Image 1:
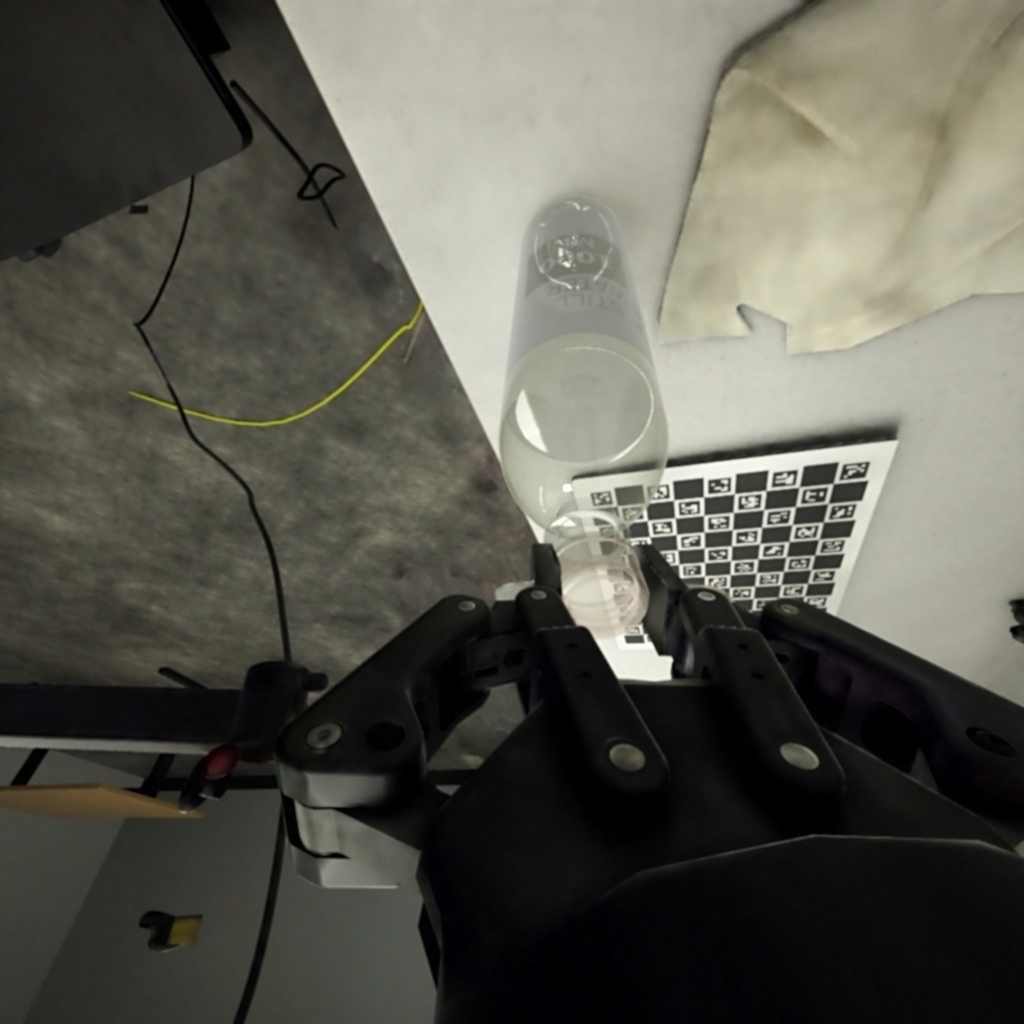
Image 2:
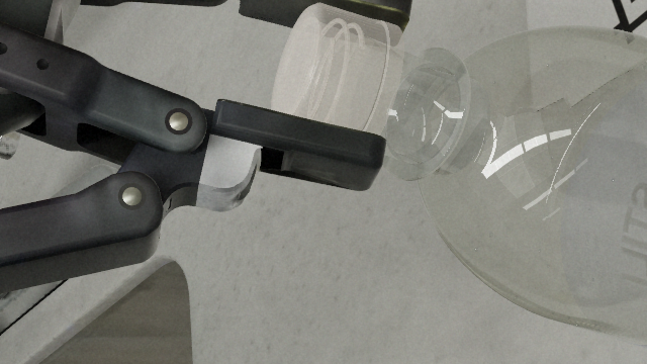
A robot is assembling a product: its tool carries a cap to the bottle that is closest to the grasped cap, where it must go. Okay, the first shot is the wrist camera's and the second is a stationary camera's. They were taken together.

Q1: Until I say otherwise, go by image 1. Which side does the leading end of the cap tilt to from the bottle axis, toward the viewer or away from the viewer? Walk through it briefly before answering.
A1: If it were straight, the cap would be seen about 55° from end-on
It's seen about 39° from end-on
Its tail end leans 55 - 39 = 16° toward the viewer, so its leading end points away from the viewer
So: Away

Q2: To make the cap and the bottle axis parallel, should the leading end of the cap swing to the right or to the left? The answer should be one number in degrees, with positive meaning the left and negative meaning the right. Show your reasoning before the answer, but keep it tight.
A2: Leading end at (592, 568)
10 mm back along its center line: (596, 587)
If it were straight, that would be at (593, 593)
The difference has a component of 3.3 px to the right
At about 3.09 px/mm, that's 3.3 / 3.09 = 1.1 mm
Its tail end leans asin(1.1 / 10) = 6° that way, so its leading end points to the left
So: -6

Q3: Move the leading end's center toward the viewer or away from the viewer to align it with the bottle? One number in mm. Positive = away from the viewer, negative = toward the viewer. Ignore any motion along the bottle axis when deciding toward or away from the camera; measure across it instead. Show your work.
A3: Image 1: leading end at (592, 568), bottle at (586, 544)
Image 2: leading end at (374, 91), bottle at (414, 110)
Let g be the gap along the axis, d the offset away from image 1's camera, and s the offset to the right in image 1
s ≈ 1.5 mm
In image 1 it looks 8.4 mm out along the axis: 0.79 g + 0.61 d = 8.4
In image 2 it looks 9.8 mm out along the axis: 0.81 g - 0.5 d + 0.31 s = 9.8
Solving: g = 11.1 mm, d = -0.6 mm
So: 0.6
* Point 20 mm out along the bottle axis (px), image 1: (589, 591)
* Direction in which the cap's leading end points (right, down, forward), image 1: [-0.01, -0.52, 0.85]
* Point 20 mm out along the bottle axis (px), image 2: (345, 85)
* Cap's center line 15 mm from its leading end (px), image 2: (312, 72)
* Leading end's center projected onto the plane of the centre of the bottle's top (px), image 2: (412, 105)
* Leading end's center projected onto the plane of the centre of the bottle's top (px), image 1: (590, 543)

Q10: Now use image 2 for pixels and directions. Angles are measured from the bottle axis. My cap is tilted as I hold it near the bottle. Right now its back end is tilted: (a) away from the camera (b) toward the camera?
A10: a

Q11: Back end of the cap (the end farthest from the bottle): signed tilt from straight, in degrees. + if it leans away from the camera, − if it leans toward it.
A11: 17°
